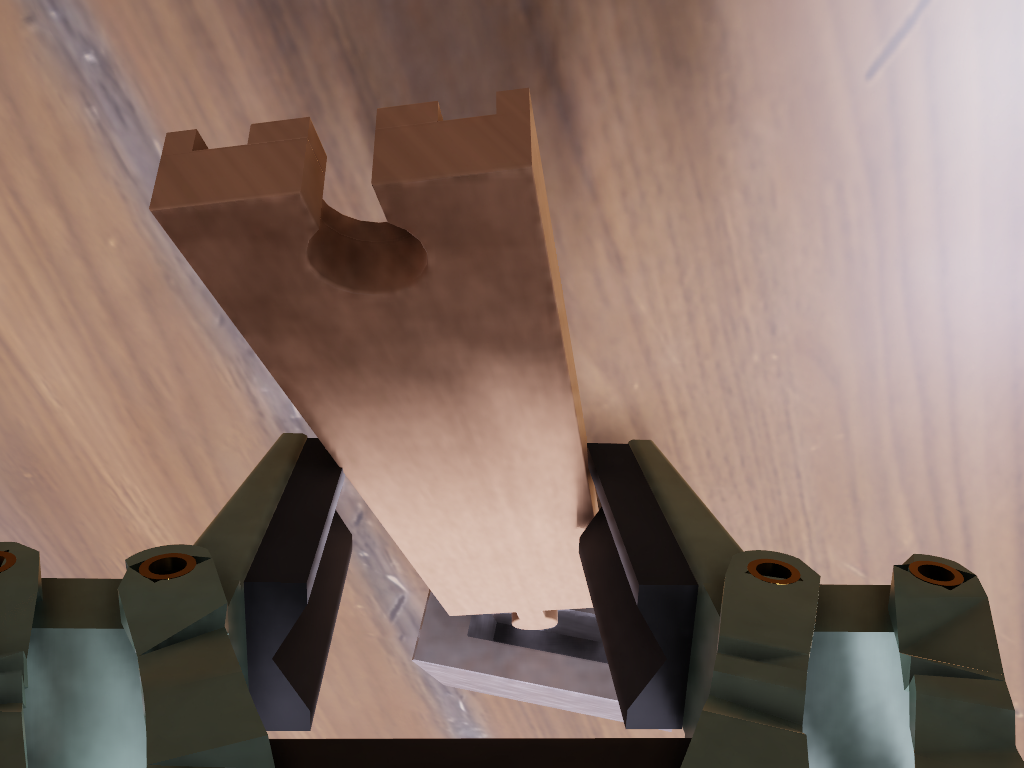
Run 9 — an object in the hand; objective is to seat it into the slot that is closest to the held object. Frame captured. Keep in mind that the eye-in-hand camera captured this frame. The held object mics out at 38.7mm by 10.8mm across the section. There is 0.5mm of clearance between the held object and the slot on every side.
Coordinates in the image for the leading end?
(536, 609)
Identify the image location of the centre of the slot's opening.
(544, 627)
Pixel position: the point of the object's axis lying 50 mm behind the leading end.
(508, 542)
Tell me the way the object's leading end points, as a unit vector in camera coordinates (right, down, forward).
[0.14, 0.49, 0.86]
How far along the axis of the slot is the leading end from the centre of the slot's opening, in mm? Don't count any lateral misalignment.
Can't tell exactly when looking along the axis: roughly 0 to 26 mm. A side view would settle it.
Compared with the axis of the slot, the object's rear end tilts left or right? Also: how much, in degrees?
Left, 1 degree
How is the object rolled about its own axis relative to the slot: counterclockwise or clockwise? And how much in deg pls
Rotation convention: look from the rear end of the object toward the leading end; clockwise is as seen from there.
Counterclockwise, 13 degrees
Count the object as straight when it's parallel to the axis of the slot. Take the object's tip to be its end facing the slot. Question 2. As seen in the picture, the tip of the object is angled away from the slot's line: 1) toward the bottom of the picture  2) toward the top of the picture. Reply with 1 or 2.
1
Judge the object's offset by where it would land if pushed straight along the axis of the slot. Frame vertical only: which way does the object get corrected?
Toward the bottom
